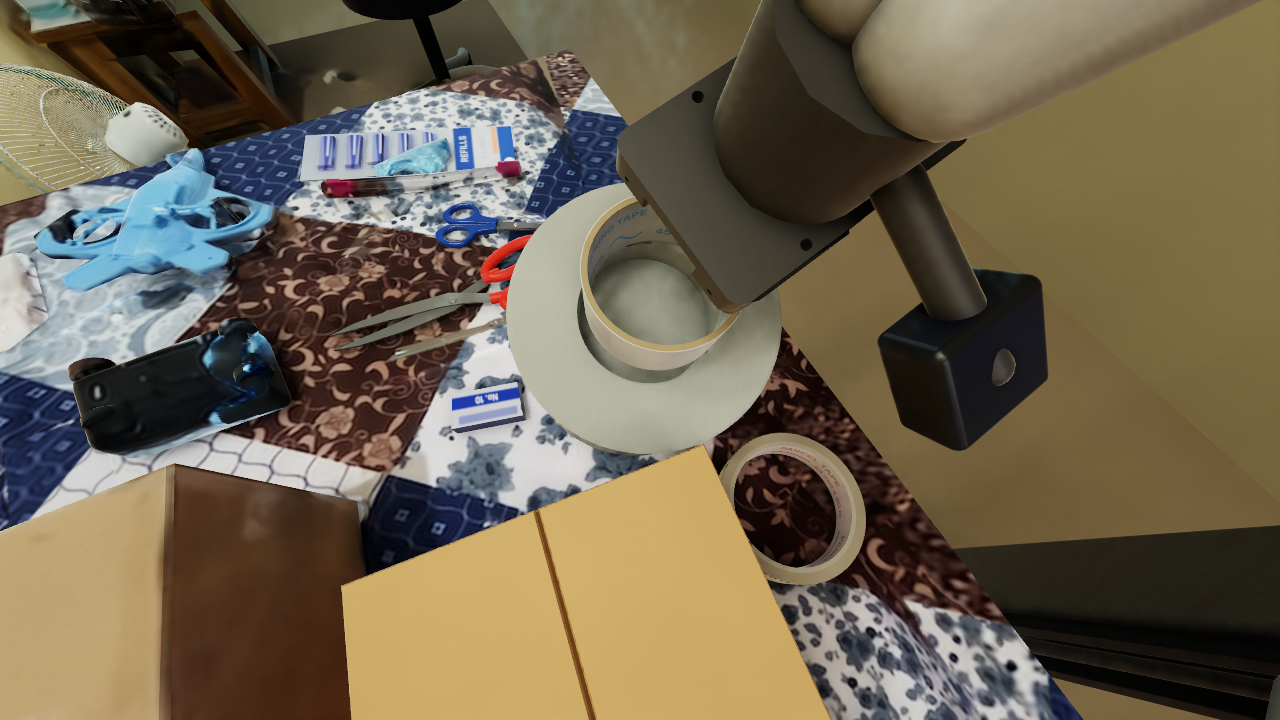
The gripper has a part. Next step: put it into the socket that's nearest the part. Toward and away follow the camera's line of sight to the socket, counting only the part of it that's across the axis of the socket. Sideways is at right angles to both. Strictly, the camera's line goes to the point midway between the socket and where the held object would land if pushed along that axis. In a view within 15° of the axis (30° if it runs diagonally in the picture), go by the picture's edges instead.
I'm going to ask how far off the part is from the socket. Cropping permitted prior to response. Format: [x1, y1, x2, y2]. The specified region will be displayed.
[520, 180, 770, 430]
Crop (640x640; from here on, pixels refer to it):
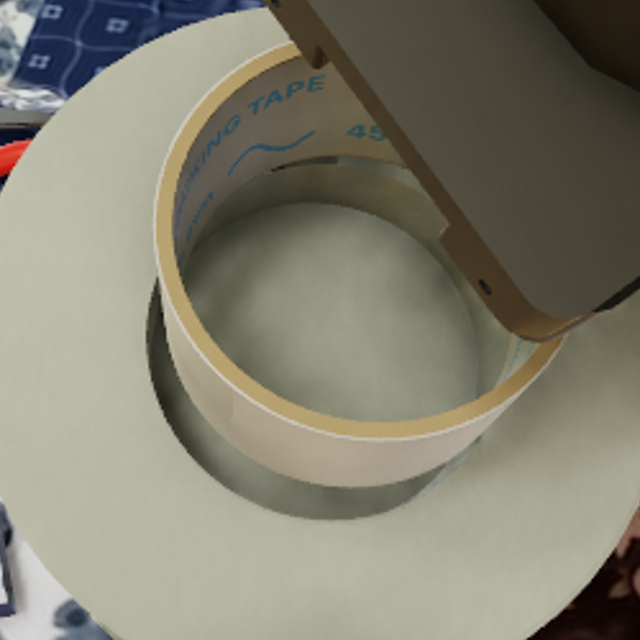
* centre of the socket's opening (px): (329, 339)
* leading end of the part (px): (347, 308)
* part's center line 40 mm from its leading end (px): (371, 237)
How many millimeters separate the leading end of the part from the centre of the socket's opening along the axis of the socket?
Hard to tell when looking along the axis: probably 0 to 21 mm. A side view would help.
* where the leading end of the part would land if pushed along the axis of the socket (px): (343, 315)
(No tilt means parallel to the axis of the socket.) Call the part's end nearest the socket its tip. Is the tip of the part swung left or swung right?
It's swung right.
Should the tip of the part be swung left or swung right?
It should be swung left.
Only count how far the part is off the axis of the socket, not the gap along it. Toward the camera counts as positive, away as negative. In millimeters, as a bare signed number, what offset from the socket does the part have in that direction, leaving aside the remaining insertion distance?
-7
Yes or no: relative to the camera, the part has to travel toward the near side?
Yes
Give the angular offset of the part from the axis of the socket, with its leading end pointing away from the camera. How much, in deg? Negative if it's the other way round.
-3.9
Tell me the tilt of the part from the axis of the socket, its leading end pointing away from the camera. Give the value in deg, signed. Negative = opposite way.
-3.9
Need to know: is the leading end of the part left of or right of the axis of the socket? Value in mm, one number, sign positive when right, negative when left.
0
